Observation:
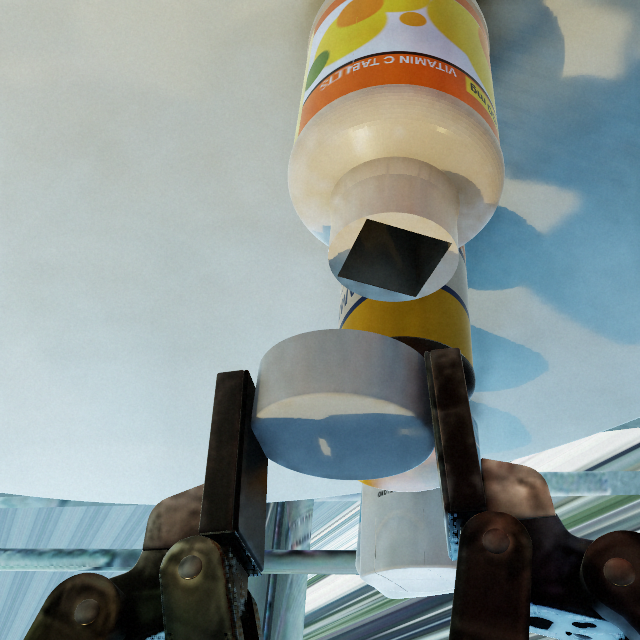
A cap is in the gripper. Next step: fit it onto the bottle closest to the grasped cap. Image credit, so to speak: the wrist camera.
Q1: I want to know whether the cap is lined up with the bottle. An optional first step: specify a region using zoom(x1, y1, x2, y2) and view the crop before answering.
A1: zoom(200, 140, 550, 490)
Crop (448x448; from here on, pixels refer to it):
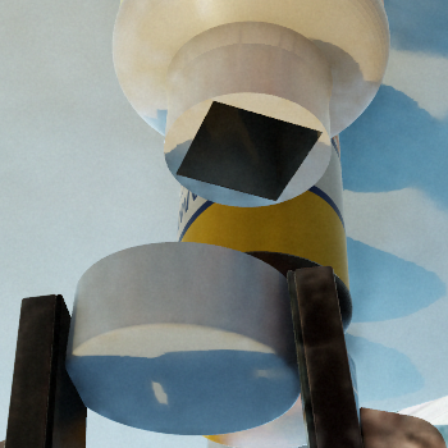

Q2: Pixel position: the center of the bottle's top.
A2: [246, 154]

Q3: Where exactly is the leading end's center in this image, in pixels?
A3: [186, 307]

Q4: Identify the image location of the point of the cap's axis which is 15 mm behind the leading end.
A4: [181, 384]

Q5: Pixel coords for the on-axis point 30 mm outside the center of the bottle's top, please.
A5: [243, 286]

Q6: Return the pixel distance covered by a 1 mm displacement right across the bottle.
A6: 5.4

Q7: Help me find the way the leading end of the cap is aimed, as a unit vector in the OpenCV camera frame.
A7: [0.07, -0.80, 0.59]

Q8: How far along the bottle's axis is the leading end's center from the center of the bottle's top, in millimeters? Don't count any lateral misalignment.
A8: 28.7 mm

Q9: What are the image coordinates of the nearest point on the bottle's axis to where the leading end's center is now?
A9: [243, 280]

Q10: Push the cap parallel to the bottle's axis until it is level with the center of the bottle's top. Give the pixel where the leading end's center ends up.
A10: [194, 184]

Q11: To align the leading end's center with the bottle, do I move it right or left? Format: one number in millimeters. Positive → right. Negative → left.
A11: 9.6

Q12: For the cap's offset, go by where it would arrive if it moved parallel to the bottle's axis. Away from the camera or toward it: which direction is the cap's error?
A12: Away from the camera.

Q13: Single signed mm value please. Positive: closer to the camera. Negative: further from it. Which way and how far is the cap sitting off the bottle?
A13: -9.1

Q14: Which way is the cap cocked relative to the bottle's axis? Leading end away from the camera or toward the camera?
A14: Toward

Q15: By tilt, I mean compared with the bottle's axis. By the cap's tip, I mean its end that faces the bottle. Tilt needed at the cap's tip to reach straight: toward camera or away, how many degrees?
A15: Away, 2°
